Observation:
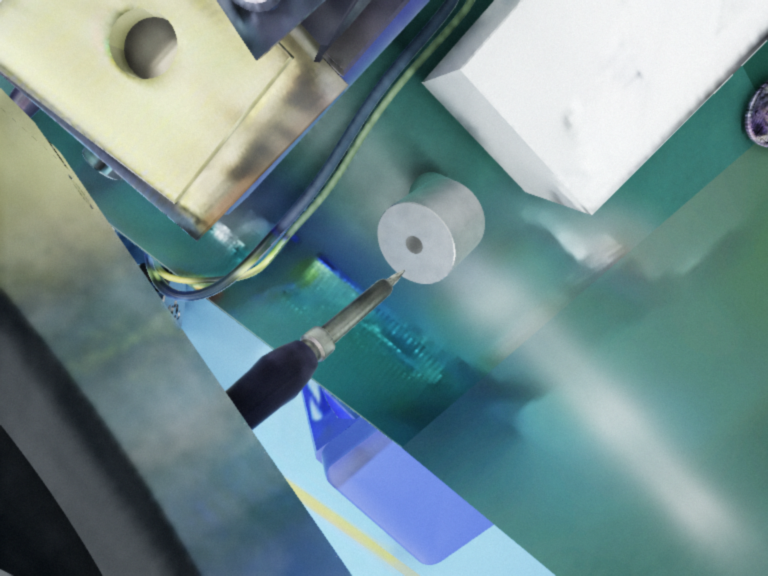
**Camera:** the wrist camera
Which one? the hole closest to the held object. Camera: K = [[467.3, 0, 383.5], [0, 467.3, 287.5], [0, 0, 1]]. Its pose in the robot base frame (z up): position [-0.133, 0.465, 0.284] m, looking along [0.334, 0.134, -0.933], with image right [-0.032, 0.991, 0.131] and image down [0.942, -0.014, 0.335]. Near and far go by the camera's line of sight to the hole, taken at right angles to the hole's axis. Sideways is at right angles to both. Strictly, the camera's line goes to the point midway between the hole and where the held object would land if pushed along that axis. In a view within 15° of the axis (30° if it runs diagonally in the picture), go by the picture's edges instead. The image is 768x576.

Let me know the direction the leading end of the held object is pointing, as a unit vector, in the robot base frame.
[-0.25, 0.66, -0.71]
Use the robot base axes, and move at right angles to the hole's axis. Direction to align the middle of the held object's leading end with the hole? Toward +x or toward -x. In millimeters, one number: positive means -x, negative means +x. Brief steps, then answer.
Move toward the bottom of the picture ≈ -6.5 mm, along [0.71, 0.63, 0.33]
Move away from the viewer ≈ 2.4 mm, along [0.67, -0.44, -0.60]
x: -6.5 × 0.71 + 2.4 × 0.67 = -3.0 mm
Answer: 3.0
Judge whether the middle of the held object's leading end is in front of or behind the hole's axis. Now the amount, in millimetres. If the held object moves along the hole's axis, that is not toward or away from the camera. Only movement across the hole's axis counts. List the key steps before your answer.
Leading end at (404,270), hole at (414,244)
Gap along the axis ≈ 20.3 mm
Pushed straight in, it lands at (425,252)
Its miss has a component of 3.6 px toward the viewer
Scale that way ≈ 1.51 px/mm
Offset = 3.6 / 1.51 = 2.4 mm
Answer: in front, 2.4 mm
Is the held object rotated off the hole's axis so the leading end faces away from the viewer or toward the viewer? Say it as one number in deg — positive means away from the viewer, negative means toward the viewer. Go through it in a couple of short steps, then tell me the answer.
If it were straight, the held object would be seen about 43° from end-on
It's seen about 45° from end-on
Its rear end leans 45 - 43 = 2° away from the viewer, so its leading end points toward the viewer
Answer: -2
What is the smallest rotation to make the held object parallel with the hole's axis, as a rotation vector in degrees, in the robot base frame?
[-1, -1, 0]
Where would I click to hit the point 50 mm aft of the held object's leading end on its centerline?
(337,326)
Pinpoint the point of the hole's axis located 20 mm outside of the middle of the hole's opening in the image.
(393,262)
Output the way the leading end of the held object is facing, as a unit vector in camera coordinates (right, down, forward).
[0.57, -0.48, 0.67]
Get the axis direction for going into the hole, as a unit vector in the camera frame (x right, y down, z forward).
[0.55, -0.47, 0.69]
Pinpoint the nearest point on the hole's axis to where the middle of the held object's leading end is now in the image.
(392,262)
